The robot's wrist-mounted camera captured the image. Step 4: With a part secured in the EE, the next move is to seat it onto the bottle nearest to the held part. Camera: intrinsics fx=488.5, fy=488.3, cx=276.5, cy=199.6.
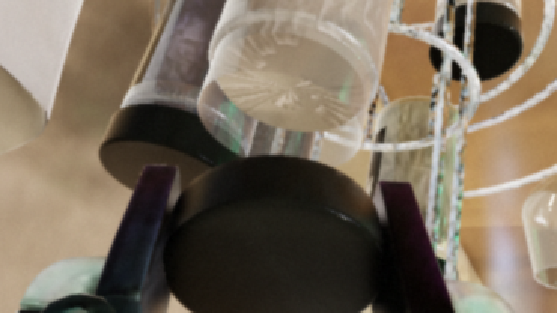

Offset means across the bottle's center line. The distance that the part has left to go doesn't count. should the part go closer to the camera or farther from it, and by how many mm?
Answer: closer to the camera, 1.9 mm
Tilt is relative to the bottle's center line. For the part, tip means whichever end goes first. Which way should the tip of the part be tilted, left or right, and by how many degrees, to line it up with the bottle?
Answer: Right, 8.1 degrees
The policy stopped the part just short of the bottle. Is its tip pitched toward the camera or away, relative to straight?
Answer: Its tip is pitched away from the camera.
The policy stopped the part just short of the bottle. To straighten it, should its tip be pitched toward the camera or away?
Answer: Its tip should be pitched toward the camera.
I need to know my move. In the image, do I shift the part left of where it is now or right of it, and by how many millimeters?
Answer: Left of it, 5.2 mm
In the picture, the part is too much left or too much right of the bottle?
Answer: Too much right
